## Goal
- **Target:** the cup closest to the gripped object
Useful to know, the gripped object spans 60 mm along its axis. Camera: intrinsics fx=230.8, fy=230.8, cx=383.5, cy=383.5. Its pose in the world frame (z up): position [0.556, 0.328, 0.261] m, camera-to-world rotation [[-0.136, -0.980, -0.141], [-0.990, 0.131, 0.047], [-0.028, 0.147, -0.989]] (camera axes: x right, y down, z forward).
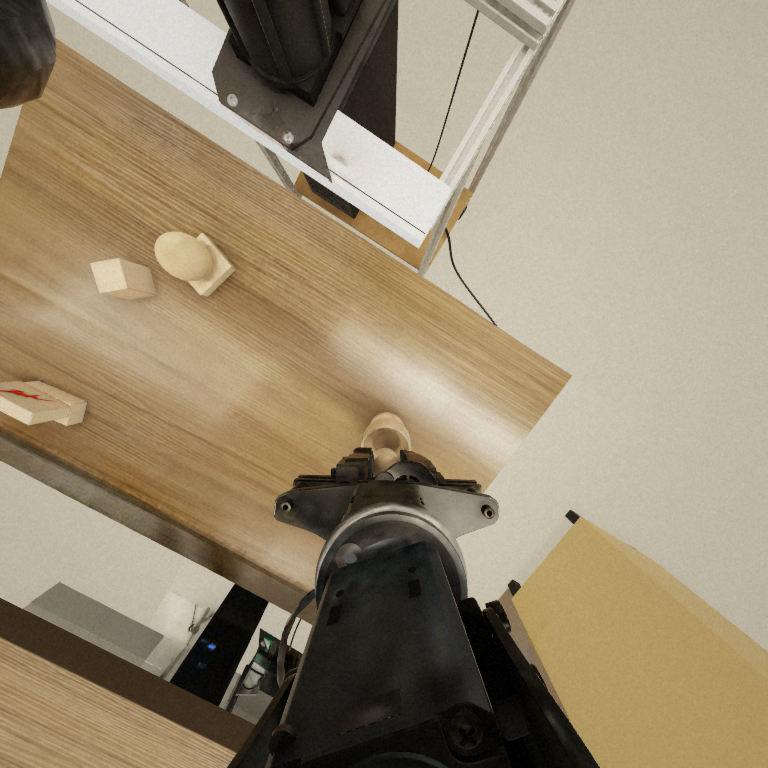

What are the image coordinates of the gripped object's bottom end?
(384, 462)
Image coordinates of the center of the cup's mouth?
(386, 449)
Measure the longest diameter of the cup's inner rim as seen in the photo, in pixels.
45 px
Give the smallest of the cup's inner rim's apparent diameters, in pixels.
43 px
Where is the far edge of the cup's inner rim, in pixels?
(385, 470)
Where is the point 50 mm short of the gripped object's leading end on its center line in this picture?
(386, 468)
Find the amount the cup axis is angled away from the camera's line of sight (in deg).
24.3°
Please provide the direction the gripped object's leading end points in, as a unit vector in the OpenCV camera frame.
[-0.02, 0.24, 0.97]
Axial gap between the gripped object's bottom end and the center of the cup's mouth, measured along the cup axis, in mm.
7.0 mm
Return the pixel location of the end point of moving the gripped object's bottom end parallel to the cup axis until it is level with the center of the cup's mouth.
(385, 458)
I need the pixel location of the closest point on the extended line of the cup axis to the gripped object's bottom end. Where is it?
(385, 452)
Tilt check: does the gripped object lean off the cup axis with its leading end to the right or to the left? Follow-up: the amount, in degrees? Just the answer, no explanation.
Left, 1.5°
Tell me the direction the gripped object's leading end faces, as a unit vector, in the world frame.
[-0.37, 0.10, -0.92]
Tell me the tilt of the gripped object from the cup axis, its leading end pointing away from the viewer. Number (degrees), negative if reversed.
22.7
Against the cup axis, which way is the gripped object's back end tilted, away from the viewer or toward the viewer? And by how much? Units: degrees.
Toward, 22.7°
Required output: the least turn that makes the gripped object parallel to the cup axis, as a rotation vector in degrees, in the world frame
[-6, -22, 0]
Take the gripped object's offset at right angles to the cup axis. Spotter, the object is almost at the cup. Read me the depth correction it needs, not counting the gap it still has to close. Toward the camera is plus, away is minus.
+8.8 mm
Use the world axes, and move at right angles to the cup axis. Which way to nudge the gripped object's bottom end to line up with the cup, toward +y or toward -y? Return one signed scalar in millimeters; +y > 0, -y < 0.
-2.2
